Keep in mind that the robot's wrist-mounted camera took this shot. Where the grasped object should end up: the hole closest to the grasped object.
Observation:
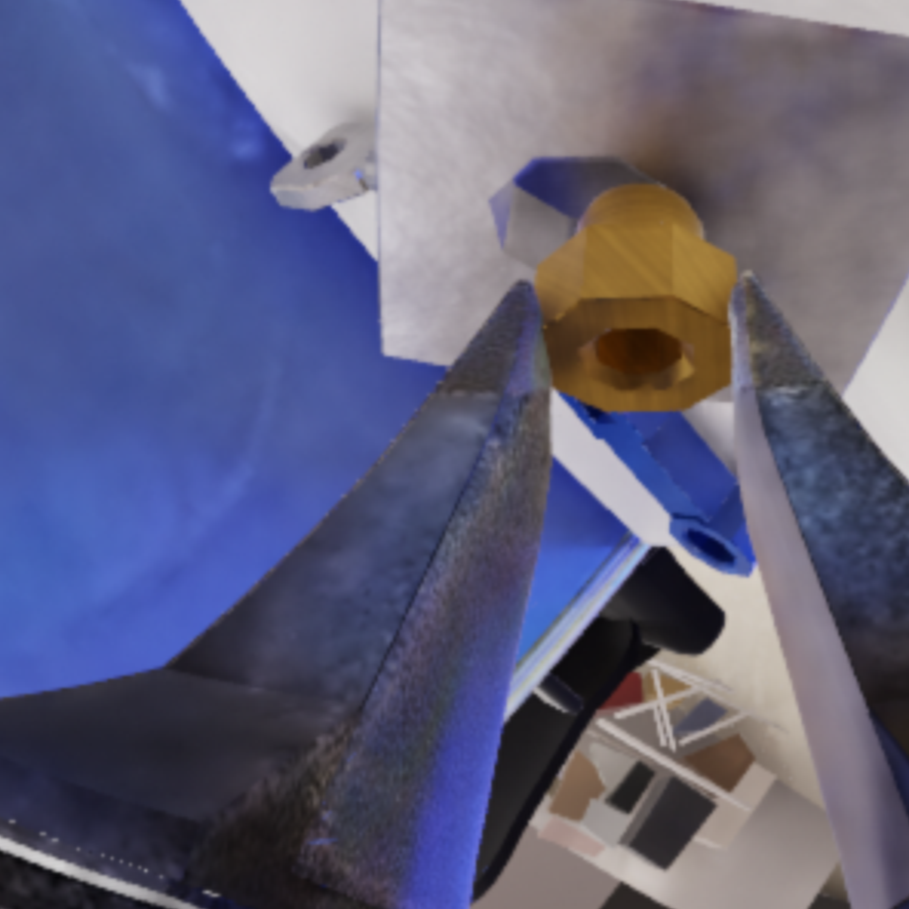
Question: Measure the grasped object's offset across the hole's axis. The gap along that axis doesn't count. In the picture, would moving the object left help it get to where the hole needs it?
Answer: Yes
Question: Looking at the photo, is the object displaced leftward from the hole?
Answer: No
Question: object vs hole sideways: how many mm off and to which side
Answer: 7 mm, right
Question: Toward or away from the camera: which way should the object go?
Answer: Away from the camera
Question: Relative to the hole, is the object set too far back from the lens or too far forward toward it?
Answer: Too far forward toward the lens, 2 mm.
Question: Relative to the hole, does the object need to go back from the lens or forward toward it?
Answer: Back from the lens, 2 mm.
